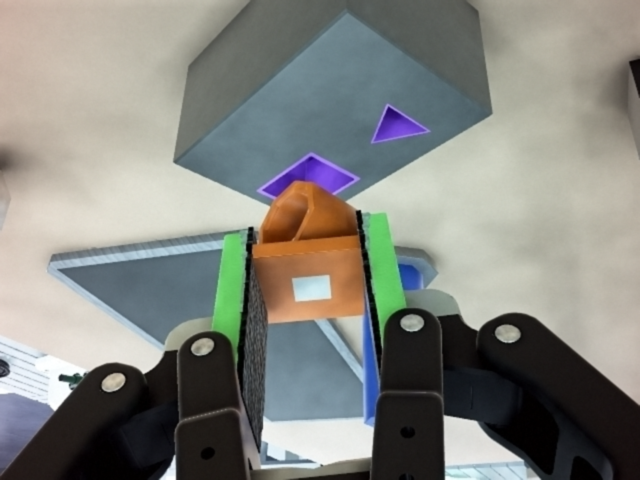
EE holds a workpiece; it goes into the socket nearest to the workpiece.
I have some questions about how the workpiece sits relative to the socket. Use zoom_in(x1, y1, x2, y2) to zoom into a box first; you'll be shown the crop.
zoom_in(210, 70, 480, 340)
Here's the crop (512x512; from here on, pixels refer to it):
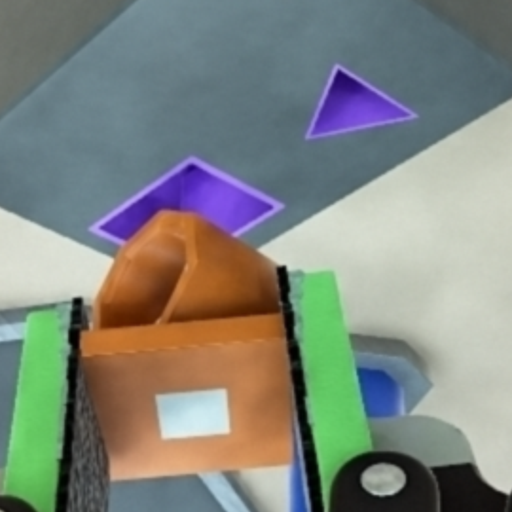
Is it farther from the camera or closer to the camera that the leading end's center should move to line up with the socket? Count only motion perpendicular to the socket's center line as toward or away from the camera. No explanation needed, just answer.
Farther
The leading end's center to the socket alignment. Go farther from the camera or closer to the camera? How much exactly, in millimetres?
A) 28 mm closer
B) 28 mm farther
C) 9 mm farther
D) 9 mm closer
C
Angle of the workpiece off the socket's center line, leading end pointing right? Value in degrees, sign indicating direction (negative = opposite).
-4
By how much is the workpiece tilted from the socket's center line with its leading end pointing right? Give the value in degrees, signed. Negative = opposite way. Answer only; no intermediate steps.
-4
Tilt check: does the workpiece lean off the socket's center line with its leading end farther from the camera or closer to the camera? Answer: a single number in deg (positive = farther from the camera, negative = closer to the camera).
15
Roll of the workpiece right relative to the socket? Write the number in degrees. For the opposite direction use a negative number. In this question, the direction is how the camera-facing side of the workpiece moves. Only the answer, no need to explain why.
1
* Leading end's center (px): (183, 254)
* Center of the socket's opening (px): (184, 217)
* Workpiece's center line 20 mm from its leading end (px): (189, 344)
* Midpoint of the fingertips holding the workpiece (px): (190, 352)
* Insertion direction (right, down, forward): [0.02, -0.87, 0.49]
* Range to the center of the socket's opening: 21.3 cm
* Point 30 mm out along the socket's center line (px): (179, 373)
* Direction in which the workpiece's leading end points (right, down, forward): [-0.06, -0.72, 0.69]
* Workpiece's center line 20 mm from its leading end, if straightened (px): (179, 364)
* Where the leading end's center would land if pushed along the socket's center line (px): (185, 188)
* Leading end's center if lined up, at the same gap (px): (182, 282)
